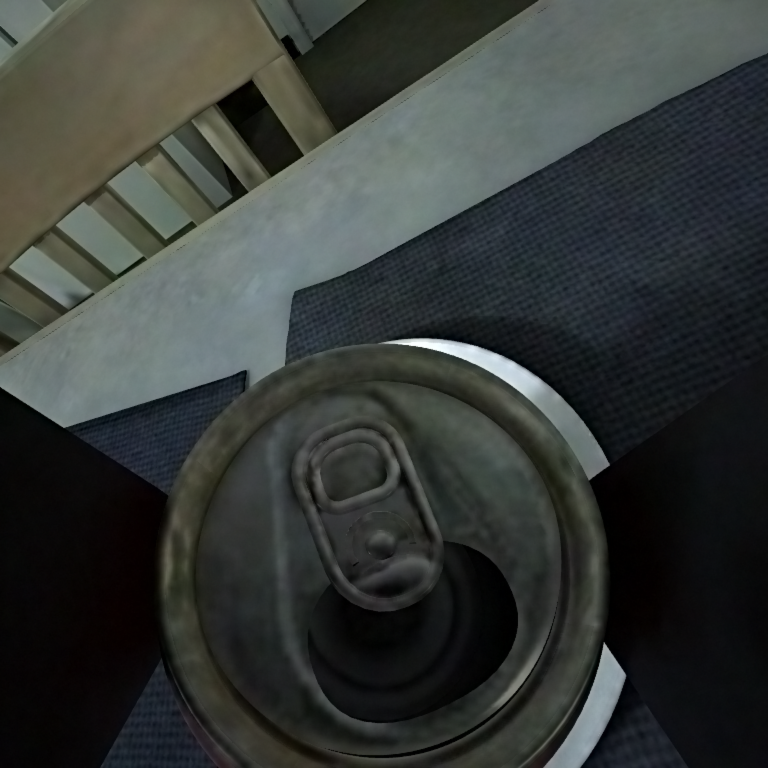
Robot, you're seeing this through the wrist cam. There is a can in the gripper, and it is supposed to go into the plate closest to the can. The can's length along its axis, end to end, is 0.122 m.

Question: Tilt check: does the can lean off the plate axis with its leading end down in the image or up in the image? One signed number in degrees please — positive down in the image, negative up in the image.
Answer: 6

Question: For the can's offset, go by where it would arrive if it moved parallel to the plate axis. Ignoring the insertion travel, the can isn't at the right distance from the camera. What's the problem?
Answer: It's too close to the camera.

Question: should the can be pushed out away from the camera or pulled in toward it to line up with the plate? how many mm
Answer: pushed out away from the camera, 24 mm

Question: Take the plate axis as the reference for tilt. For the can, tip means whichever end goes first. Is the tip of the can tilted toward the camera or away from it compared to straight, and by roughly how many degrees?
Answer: Away from the camera, 25°

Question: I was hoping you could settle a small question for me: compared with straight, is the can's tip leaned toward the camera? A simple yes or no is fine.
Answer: No
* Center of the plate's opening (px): (373, 552)
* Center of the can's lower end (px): (380, 603)
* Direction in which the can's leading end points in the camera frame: [-0.01, 0.44, 0.90]
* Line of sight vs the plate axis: 27°
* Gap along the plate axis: 35 mm
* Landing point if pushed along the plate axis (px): (419, 607)
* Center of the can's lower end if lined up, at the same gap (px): (330, 539)
